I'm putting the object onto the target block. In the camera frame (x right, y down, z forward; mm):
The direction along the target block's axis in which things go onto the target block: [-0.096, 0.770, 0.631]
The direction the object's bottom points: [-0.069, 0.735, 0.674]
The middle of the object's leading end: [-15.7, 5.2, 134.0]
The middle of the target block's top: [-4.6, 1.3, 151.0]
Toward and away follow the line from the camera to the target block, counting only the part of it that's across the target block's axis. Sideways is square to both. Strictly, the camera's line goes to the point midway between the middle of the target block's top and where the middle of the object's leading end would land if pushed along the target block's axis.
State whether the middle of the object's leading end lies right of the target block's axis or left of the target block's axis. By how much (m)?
0.0119 m left
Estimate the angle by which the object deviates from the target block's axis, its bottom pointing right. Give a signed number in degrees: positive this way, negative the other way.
2
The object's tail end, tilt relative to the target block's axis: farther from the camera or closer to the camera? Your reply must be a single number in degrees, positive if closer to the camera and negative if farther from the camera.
3
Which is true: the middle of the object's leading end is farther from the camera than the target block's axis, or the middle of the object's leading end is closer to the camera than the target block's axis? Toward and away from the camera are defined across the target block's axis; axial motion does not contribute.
closer
